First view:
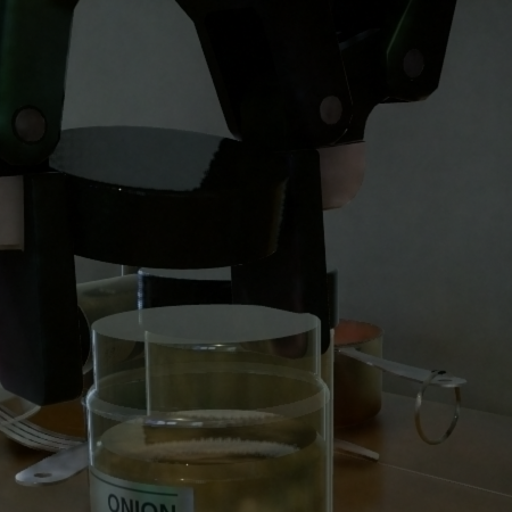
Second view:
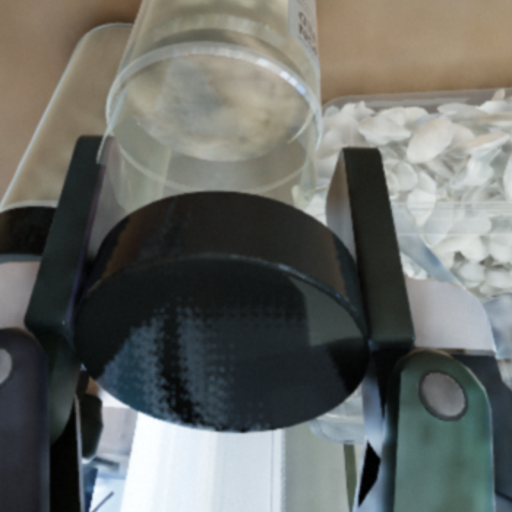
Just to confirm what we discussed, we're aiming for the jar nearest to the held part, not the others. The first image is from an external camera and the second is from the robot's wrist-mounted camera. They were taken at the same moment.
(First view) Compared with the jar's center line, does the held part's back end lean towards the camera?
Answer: Yes

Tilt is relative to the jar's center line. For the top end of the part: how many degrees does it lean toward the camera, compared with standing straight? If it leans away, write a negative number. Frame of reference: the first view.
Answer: +12°

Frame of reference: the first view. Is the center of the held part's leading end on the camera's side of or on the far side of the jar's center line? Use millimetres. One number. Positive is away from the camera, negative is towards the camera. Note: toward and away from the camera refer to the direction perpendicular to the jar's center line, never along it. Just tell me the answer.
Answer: 4.8

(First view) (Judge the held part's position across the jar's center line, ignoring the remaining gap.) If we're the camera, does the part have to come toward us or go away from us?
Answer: toward us

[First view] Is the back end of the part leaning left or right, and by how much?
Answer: Right, 5°
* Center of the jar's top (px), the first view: [206, 321]
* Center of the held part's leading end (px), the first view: [154, 227]
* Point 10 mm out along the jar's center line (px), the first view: [205, 262]
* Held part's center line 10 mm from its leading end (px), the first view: [157, 170]
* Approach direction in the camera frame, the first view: [0.01, 0.97, 0.25]
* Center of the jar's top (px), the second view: [206, 181]
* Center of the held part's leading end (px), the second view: [225, 289]
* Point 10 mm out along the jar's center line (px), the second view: [198, 230]
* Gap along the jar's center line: 15.6 mm
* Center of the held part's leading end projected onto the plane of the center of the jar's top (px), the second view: [233, 210]
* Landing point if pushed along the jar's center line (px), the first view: [156, 317]

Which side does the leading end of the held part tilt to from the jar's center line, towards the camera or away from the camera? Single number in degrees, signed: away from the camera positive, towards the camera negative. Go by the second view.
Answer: 13

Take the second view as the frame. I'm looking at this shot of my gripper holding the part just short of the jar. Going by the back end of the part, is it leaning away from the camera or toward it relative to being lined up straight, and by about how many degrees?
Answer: Toward the camera, 13°
